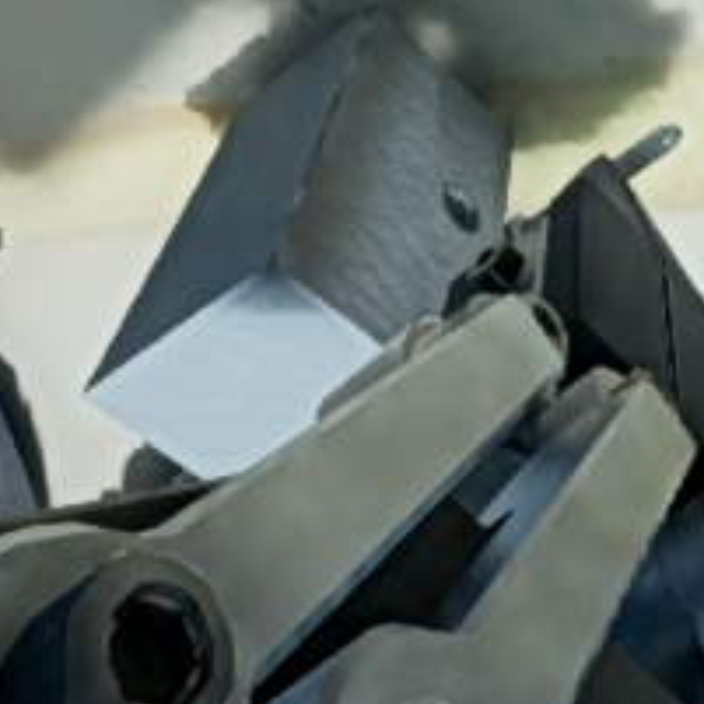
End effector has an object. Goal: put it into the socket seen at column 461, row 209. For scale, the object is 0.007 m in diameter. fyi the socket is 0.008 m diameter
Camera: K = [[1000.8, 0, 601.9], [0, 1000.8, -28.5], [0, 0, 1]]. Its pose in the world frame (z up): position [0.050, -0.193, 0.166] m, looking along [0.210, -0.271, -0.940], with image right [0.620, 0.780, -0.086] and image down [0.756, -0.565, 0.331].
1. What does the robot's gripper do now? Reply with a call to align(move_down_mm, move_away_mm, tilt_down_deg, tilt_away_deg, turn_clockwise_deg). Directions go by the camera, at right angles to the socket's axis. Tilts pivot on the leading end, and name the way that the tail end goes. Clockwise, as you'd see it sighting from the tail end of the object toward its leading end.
align(-8.8, 6.8, 2, 4, 0)

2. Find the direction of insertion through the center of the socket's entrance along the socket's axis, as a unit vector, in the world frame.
[0.00, -1.00, 0.00]

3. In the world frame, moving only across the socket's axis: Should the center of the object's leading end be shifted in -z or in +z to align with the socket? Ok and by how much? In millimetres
-z, 9.5 mm

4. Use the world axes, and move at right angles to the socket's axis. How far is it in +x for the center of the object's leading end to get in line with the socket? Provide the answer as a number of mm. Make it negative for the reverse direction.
-5.8

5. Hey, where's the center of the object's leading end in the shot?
[514, 244]

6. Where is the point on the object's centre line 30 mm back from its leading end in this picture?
[668, 136]

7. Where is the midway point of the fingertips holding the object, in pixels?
[594, 168]

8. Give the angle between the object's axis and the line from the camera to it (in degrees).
57.5 degrees

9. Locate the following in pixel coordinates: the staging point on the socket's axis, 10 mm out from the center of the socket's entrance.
[509, 177]

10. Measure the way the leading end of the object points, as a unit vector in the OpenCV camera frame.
[-0.74, 0.59, 0.33]

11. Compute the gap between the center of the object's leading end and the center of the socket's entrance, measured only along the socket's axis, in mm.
8.4 mm

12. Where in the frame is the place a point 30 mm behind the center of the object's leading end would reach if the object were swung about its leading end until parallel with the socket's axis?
[676, 139]

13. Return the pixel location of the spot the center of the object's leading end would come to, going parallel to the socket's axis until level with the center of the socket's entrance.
[472, 271]
